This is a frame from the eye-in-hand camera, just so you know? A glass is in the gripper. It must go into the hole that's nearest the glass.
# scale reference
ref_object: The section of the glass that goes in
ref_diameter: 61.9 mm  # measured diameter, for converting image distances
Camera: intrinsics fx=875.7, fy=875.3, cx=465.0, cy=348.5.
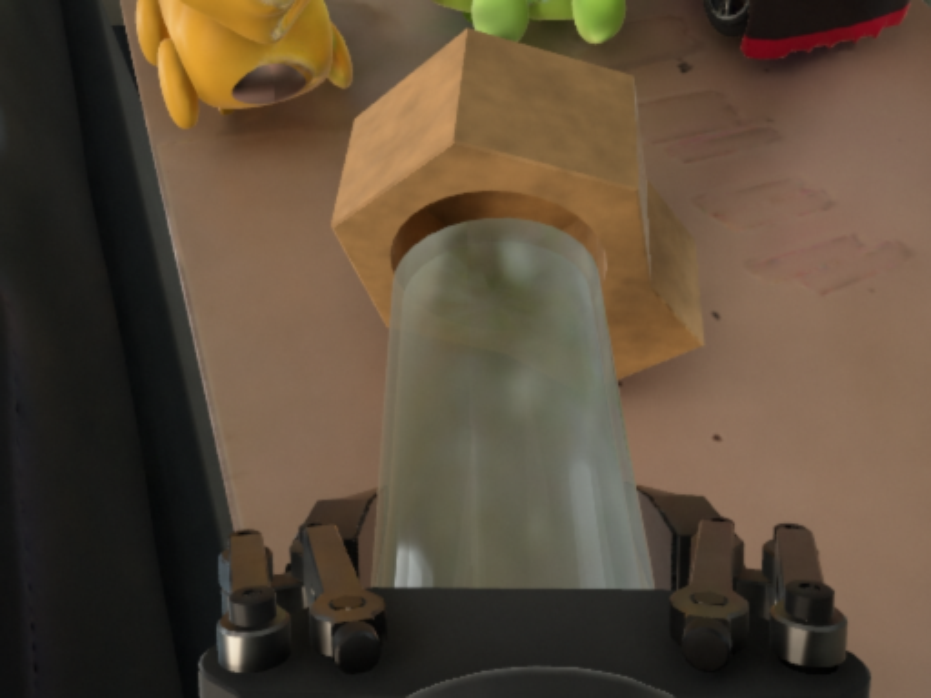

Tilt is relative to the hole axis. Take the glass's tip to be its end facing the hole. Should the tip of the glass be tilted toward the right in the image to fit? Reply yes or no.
yes
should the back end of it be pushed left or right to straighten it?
left
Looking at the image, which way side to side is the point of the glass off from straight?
Left
